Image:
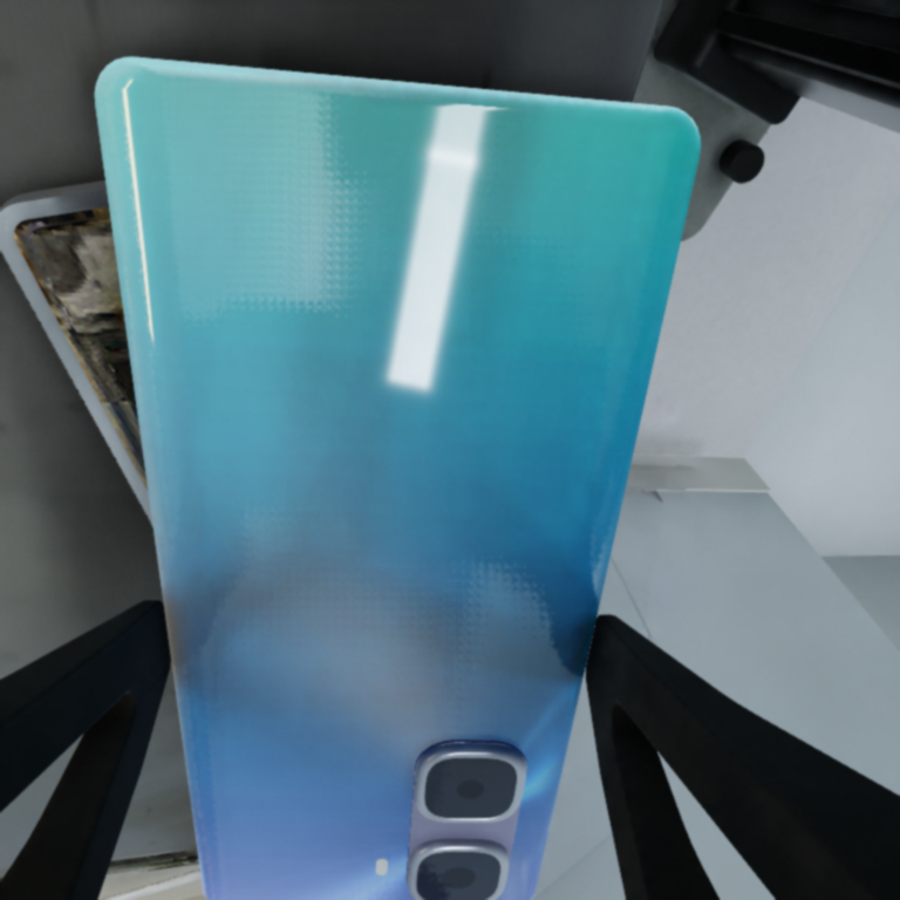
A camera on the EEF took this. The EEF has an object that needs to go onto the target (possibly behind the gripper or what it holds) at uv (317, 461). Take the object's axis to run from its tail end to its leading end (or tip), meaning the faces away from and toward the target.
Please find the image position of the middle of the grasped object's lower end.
(384, 621)
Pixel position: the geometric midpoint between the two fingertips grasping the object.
(383, 636)
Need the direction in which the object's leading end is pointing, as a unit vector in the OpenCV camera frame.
[-0.04, -0.44, 0.90]
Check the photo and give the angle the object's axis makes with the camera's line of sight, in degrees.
41
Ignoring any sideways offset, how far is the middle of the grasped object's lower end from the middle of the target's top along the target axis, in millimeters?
29.8 mm
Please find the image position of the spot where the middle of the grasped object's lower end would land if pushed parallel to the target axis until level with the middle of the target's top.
(365, 501)
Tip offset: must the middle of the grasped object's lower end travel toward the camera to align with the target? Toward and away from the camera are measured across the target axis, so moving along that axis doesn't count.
yes
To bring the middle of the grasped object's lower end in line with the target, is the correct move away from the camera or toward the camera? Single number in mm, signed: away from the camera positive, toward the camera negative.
-12.0
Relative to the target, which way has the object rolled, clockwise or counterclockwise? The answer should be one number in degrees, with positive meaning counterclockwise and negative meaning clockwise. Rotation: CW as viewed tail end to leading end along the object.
-11
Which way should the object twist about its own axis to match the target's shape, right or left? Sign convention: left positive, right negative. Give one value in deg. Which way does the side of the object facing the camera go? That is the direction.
11
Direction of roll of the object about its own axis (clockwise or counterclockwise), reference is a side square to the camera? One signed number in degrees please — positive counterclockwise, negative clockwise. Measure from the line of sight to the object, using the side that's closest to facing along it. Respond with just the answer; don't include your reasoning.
1
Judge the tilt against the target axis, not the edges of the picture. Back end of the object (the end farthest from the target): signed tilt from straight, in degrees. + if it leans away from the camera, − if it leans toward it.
-13°
